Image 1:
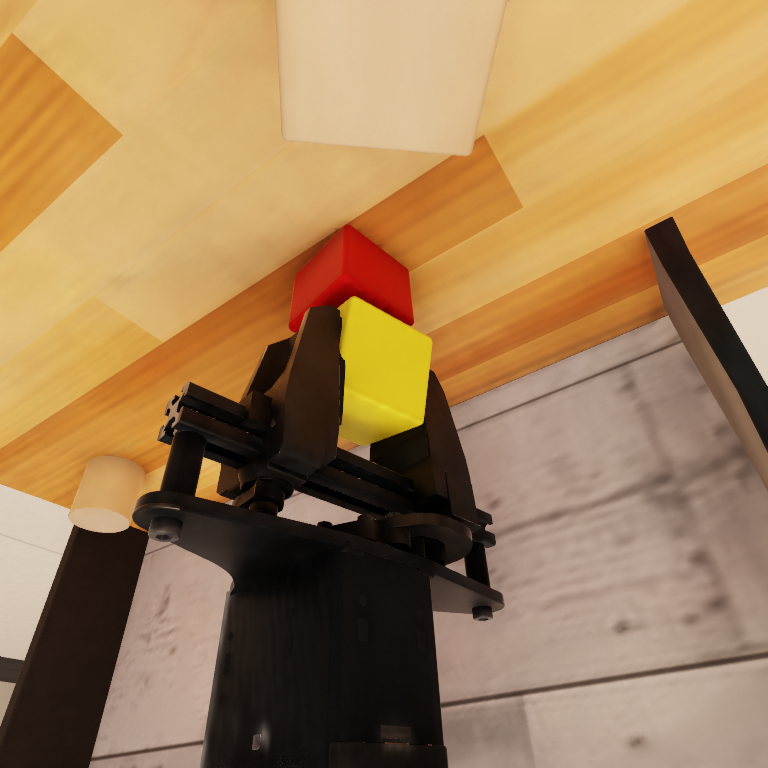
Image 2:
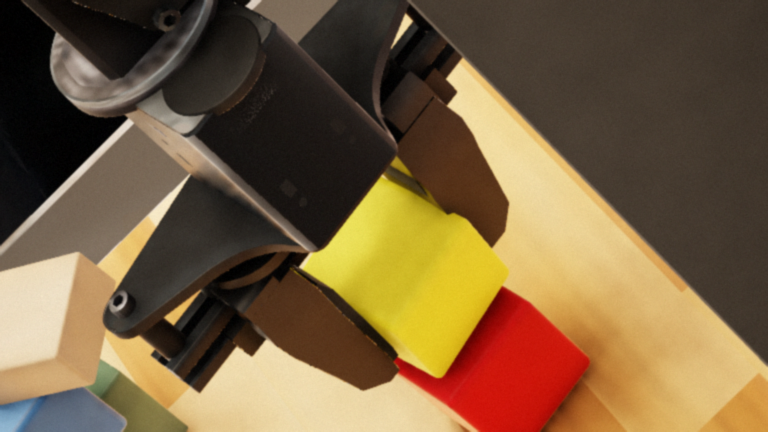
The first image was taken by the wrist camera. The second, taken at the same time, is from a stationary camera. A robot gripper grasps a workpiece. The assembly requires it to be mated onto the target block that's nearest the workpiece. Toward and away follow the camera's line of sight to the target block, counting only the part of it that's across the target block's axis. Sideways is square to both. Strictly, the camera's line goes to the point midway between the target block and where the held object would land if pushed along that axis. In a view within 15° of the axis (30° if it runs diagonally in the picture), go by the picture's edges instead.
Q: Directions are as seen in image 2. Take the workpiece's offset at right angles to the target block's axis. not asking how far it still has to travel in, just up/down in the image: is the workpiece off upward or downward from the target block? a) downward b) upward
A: b

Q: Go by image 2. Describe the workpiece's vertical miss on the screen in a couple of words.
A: Too far up

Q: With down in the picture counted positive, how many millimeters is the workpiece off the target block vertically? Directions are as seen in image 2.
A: -1.3 mm

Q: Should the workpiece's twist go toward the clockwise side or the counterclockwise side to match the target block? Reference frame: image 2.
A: clockwise

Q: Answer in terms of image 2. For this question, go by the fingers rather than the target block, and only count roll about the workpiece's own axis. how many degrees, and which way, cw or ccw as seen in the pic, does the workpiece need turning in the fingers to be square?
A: 6° cw

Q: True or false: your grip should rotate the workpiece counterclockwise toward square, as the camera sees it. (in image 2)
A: False

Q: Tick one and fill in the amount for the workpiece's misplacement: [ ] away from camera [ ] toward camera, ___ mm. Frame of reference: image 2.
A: Away from camera, 5.4 mm

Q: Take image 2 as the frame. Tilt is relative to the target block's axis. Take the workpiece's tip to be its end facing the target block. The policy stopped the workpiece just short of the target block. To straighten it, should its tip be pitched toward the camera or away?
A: Its tip should be pitched toward the camera.

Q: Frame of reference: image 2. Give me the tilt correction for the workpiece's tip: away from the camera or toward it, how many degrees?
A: Toward the camera, 15°

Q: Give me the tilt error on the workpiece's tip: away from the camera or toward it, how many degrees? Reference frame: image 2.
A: Away from the camera, 15°
